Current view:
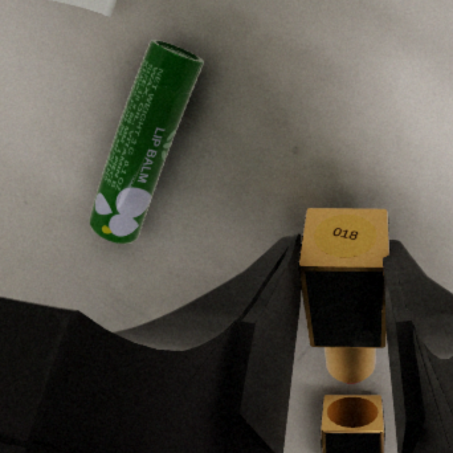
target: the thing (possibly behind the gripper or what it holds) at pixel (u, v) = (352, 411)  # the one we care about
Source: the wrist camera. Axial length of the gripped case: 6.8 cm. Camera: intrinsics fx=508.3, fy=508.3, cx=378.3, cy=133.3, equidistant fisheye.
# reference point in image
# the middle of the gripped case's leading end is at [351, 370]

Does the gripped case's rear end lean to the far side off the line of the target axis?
no
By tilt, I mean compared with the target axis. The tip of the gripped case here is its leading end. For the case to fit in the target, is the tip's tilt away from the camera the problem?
Yes
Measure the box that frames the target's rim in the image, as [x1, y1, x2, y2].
[327, 397, 378, 427]
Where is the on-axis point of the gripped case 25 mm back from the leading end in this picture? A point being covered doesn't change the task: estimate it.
[349, 330]
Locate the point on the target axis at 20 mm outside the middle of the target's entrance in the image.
[351, 369]
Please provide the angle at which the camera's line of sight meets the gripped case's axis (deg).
31.2
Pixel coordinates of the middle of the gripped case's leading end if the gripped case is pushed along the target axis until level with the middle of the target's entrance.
[351, 412]
